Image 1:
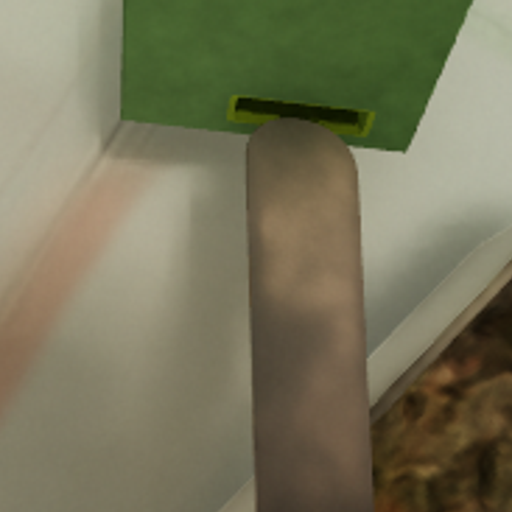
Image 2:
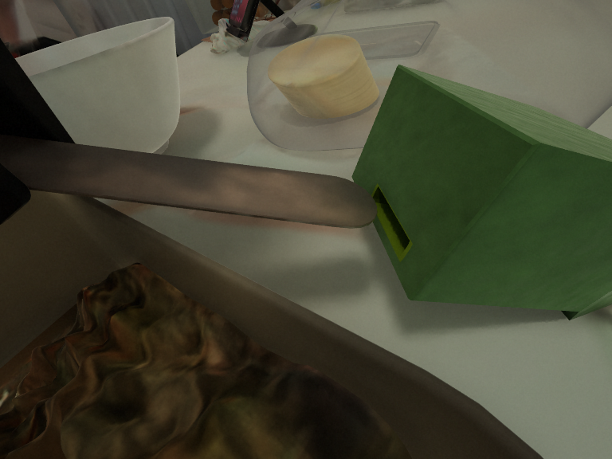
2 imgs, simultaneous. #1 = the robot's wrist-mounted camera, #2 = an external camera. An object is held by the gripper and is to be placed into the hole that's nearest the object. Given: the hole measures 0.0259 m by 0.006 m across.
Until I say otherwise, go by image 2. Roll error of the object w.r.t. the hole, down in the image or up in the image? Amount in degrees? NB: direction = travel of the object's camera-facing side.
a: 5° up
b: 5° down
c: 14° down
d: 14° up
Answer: b

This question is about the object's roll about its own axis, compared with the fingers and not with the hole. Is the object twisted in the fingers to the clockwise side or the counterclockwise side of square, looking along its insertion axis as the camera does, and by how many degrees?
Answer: the clockwise side, 13 degrees

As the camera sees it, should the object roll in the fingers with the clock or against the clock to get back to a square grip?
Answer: against the clock

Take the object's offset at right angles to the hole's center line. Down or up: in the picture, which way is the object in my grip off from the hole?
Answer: up

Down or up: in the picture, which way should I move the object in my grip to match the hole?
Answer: down

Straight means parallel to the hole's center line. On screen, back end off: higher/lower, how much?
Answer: Lower, 2°

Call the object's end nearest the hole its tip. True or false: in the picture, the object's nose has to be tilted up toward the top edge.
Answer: False

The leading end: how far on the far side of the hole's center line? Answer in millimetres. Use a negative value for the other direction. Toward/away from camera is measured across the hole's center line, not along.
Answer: -1

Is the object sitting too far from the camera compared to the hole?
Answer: No

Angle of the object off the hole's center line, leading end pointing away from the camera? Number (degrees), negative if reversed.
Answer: 0
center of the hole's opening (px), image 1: (300, 116)
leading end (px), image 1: (300, 120)
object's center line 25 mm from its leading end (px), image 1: (304, 224)
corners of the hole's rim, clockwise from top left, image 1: (237, 96), (369, 112), (361, 135), (233, 120)
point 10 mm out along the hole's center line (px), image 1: (301, 152)
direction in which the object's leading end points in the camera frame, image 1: [0.05, -0.83, 0.55]
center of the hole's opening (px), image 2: (387, 218)
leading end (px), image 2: (375, 204)
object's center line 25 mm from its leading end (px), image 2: (287, 193)
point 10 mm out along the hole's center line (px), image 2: (356, 213)
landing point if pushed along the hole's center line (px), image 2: (392, 206)
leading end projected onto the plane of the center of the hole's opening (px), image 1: (300, 101)
